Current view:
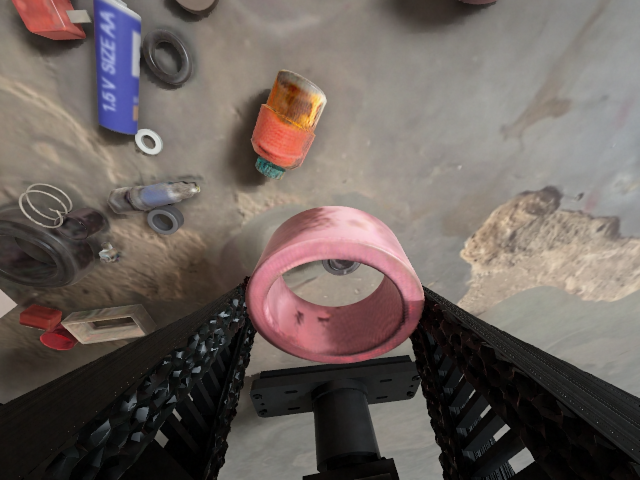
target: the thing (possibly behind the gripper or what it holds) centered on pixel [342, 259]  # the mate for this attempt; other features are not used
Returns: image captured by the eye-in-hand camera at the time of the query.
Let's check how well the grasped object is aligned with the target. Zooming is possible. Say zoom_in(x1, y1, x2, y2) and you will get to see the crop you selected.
zoom_in(230, 150, 450, 370)
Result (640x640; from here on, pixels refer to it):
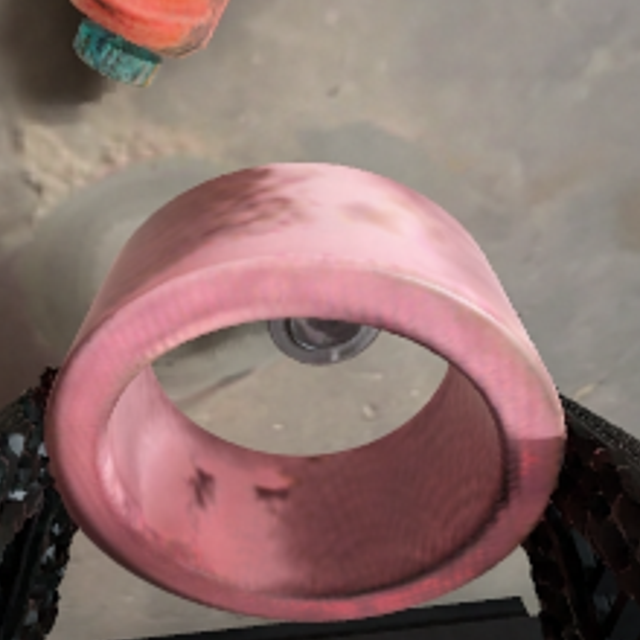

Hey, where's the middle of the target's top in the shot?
(327, 319)

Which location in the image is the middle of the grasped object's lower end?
(297, 346)

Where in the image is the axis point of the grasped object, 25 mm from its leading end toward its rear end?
(298, 457)

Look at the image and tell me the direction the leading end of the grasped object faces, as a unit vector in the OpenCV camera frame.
[0.04, -0.51, 0.86]

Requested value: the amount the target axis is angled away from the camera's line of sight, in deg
37°

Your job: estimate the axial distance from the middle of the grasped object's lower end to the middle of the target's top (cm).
2.75 cm

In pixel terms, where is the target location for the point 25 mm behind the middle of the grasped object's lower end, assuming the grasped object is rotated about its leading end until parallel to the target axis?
(323, 455)

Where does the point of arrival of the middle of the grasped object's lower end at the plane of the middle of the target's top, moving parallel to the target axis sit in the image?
(278, 268)

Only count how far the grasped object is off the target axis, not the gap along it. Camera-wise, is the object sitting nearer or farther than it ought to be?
nearer

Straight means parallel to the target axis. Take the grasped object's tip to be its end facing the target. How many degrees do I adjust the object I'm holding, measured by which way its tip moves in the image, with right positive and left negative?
-8°

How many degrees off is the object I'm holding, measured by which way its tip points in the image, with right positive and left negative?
8°
